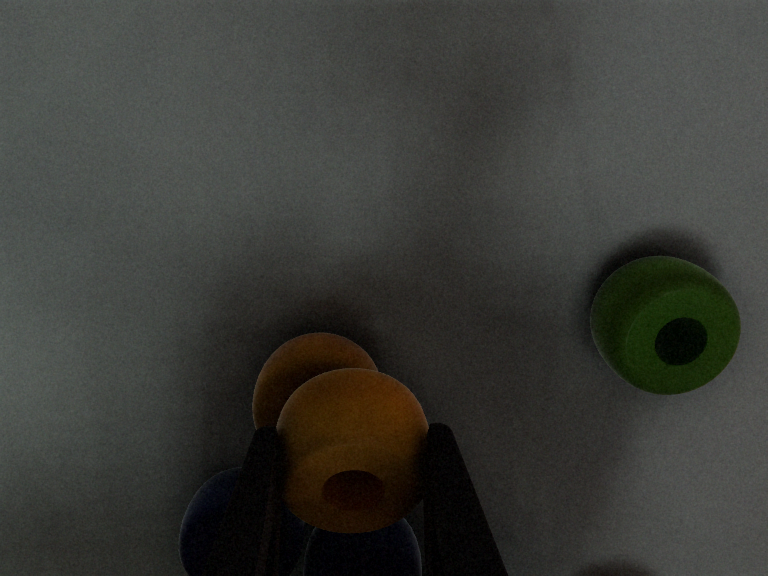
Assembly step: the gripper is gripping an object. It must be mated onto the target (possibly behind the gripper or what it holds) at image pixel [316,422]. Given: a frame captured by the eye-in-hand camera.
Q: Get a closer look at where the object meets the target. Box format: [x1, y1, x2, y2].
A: [160, 216, 520, 576]
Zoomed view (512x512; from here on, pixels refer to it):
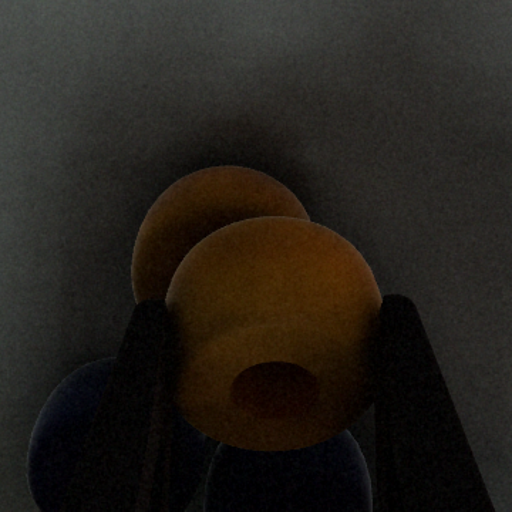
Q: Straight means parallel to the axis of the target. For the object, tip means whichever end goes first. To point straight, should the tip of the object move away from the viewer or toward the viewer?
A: away
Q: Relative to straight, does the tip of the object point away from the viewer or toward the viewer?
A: toward
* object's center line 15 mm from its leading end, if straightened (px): (271, 344)
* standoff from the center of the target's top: 8.6 mm
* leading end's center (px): (273, 281)
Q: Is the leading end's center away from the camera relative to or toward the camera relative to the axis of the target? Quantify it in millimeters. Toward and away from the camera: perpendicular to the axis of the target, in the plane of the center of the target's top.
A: toward, 7.5 mm
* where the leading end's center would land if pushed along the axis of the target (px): (274, 251)
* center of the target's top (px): (222, 293)
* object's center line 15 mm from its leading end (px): (274, 369)
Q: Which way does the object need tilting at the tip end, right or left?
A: Right
